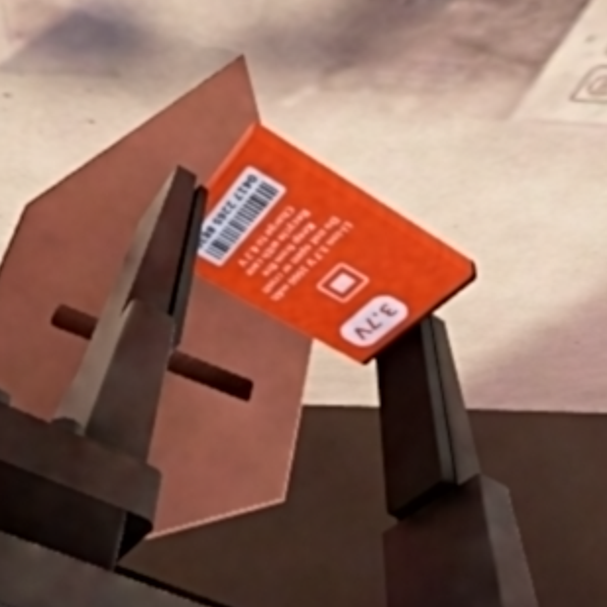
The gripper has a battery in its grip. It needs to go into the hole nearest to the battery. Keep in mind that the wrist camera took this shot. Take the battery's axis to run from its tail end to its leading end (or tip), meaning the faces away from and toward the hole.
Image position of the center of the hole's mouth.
(157, 354)

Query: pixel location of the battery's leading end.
(269, 306)

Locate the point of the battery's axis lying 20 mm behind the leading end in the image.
(326, 249)

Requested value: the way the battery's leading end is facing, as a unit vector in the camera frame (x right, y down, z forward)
[-0.53, 0.52, 0.67]

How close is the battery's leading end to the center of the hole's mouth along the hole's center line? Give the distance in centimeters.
3.36 cm

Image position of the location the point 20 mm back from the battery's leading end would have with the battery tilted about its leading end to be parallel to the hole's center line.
(319, 269)

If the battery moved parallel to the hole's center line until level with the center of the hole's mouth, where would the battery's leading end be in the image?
(204, 353)

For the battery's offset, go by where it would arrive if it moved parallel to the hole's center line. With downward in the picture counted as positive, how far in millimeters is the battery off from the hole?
-2.2 mm

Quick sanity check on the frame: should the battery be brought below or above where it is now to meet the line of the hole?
Below

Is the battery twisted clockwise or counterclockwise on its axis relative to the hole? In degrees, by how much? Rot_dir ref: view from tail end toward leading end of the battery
4.0° clockwise

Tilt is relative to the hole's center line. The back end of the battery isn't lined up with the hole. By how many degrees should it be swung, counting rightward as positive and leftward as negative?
-6.7°

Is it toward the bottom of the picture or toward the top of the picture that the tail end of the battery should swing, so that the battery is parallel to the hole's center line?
down

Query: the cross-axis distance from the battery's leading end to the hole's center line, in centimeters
1.27
